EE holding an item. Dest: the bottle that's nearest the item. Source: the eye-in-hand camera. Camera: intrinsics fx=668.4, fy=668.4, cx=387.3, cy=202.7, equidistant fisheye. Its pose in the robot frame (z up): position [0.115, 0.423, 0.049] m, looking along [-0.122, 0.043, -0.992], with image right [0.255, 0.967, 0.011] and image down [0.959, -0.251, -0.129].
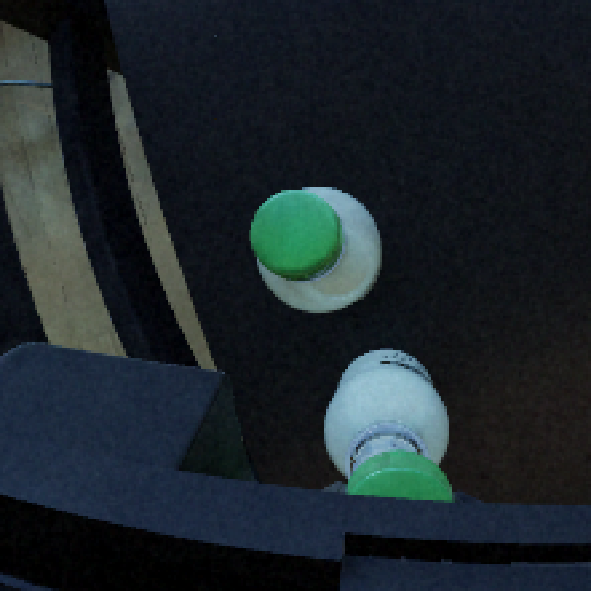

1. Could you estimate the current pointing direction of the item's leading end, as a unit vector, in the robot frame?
[0.05, 0.00, -1.00]
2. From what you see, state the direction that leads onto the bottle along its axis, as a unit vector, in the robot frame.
[0.00, 0.00, -1.00]
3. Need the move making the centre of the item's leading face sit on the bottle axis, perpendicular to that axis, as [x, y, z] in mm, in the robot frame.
[2.7, -2.8, 0.0]
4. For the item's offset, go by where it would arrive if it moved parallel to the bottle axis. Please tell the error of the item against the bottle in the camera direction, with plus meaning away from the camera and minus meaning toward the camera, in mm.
-3.2 mm
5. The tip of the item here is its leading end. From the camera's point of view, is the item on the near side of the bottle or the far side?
The near side.
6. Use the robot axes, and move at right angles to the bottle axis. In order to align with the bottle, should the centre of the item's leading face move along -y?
yes
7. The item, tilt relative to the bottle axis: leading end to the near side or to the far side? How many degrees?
3° to the far side
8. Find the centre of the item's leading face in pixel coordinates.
x=398, y=501
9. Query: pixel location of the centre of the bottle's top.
x=388, y=480
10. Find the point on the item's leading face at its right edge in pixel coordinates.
x=452, y=497
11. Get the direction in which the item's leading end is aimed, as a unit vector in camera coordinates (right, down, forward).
[0.01, 0.18, 0.98]
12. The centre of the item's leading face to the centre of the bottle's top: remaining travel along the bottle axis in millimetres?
Hard to tell from this far: about 12 to 32 mm. A closer look would settle it.
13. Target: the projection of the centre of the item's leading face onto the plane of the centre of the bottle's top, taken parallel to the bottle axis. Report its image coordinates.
x=395, y=469
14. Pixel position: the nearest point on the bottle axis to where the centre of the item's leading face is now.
x=389, y=514
